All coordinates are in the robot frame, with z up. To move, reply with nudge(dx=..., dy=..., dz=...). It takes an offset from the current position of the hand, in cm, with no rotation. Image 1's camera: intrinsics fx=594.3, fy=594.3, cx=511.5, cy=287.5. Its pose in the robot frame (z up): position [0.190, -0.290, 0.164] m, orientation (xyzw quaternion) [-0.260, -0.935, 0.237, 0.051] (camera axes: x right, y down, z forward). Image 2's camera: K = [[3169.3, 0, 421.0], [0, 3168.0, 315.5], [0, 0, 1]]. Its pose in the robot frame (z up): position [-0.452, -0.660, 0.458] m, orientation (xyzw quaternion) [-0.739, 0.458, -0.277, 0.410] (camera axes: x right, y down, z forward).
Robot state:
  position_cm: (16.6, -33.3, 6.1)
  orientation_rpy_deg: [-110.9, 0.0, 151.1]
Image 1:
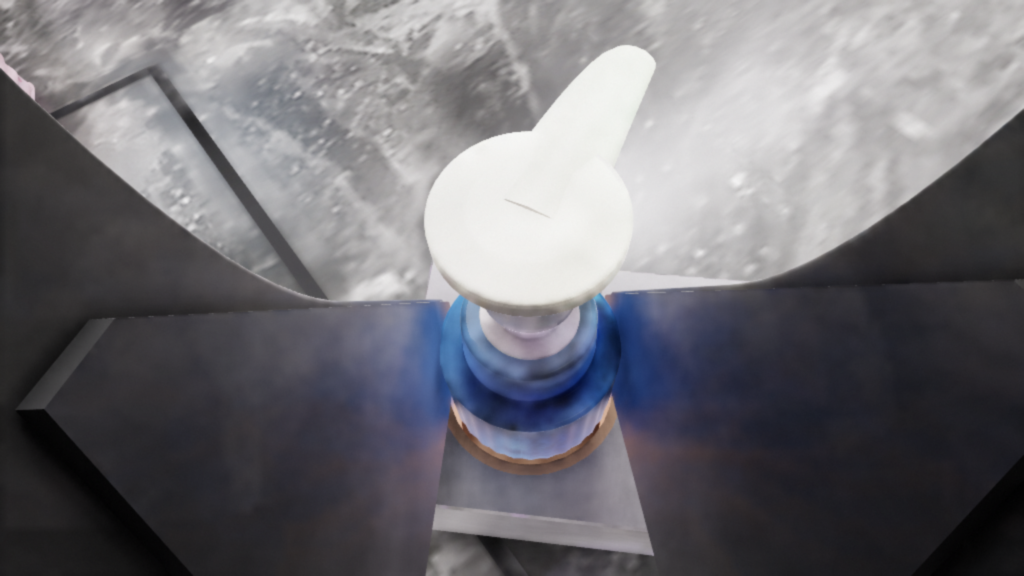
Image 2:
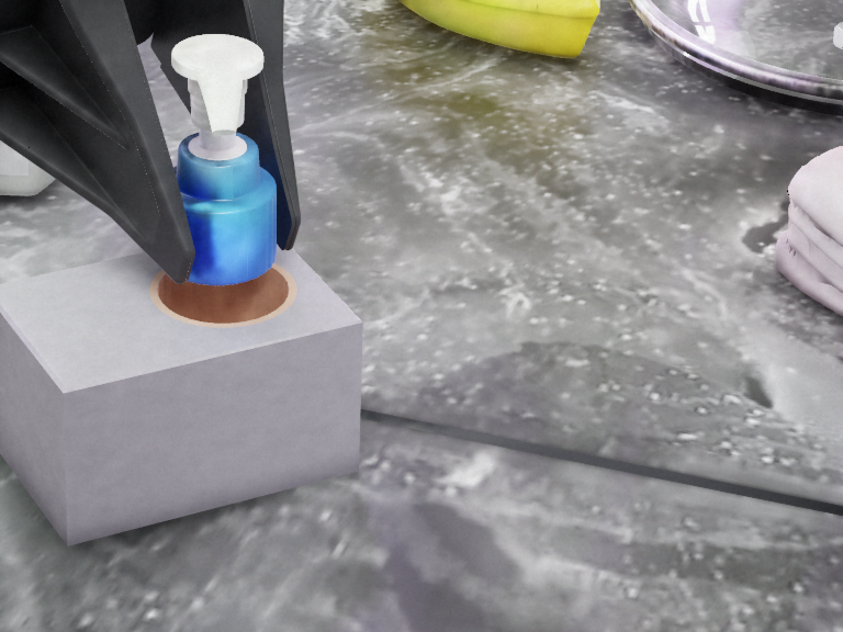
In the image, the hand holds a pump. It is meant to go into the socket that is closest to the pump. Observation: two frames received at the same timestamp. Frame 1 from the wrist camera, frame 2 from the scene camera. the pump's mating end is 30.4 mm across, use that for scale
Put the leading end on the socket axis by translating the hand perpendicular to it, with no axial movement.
nudge(dx=-0.1, dy=-0.3, dz=0.0)

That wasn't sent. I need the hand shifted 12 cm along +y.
nudge(dx=0.0, dy=12.0, dz=0.0)
